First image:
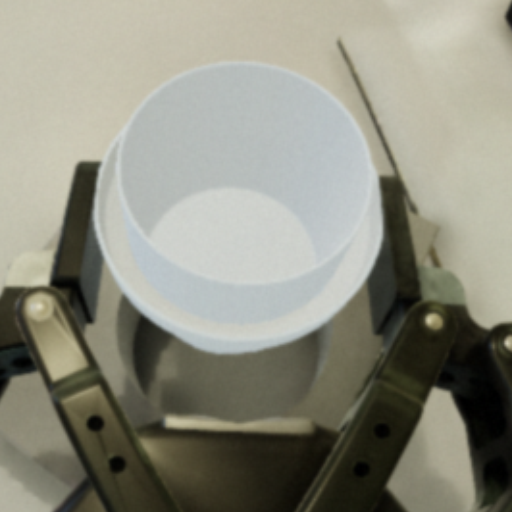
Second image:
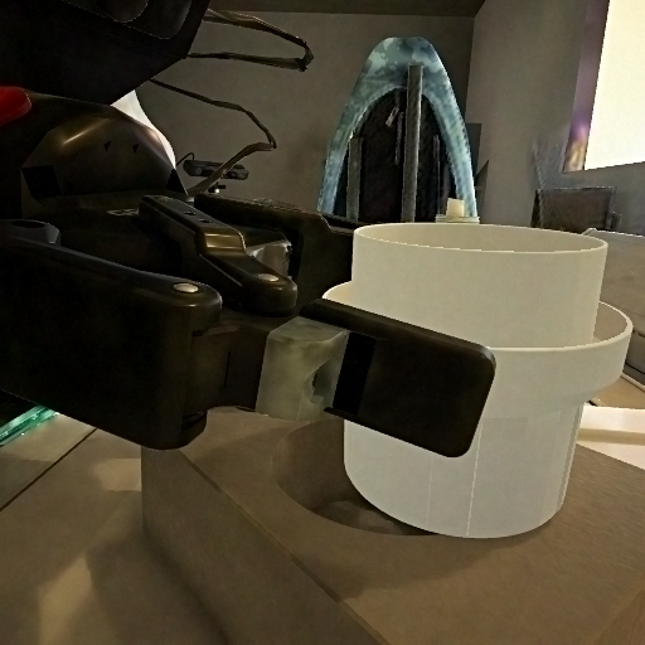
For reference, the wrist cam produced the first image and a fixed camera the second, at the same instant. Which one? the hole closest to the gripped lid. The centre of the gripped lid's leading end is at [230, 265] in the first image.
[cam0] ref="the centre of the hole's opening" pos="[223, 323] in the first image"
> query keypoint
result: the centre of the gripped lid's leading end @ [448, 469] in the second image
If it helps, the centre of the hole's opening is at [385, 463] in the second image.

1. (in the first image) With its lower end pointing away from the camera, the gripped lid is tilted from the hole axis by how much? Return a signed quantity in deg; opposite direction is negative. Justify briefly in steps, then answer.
Lower end at [230, 265]
50 mm back along its center line: [241, 192]
If it were straight, that would be at [227, 189]
The difference has a component of 2.7 px closer to the camera
At about 3.62 px/mm, that's 2.7 / 3.62 = 0.7 mm
Its tail end leans asin(0.7 / 50) = 1° that way, so its lower end points farther from the camera
=> 1
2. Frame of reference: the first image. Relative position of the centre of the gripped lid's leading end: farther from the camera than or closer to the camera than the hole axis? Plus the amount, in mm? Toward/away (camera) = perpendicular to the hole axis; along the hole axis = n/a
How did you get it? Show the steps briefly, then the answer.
The first image: lower end at [230, 265], hole at [223, 323]
The second image: lower end at [448, 469], hole at [385, 463]
Let g be the gap along the axis, d the offset away from the first image's camera, and s the offset to the right in the first image
s ≈ 2.7 mm
In the first image it looks 18.0 mm out along the axis: 0.28 g + 0.96 d - 0.02 s = 18.0
In the second image it looks 0.5 mm out along the axis: 0.89 g - 0.06 d - 0.46 s = 0.5
Solving: g = 3.2 mm, d = 17.9 mm
=> 17.9 mm farther
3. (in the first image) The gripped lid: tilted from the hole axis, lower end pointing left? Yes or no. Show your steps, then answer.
Lower end at [230, 265]
50 mm back along its center line: [241, 192]
If it were straight, that would be at [227, 189]
The difference has a component of 13.8 px right
At about 4.12 px/mm, that's 13.8 / 4.12 = 3.3 mm
Its tail end leans asin(3.3 / 50) = 4° that way, so its lower end points left
=> Yes
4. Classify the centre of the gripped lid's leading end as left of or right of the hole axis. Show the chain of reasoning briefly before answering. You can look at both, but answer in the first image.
Lower end at [230, 265], hole at [223, 323]
Gap along the axis ≈ 3.1 mm
Pushed straight in, it lands at [230, 269]
Its miss has a component of 8.6 px right
Scale that way ≈ 3.18 px/mm
Offset = 8.6 / 3.18 = 2.7 mm
=> Right
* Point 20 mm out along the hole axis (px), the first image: [222, 303]
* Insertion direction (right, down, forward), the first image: [0.01, 0.51, 0.86]
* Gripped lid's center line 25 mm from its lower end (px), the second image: [457, 386]
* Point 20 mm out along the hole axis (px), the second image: [391, 399]
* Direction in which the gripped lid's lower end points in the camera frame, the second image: [-0.02, 0.96, 0.28]
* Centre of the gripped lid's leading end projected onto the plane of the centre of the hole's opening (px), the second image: [447, 480]
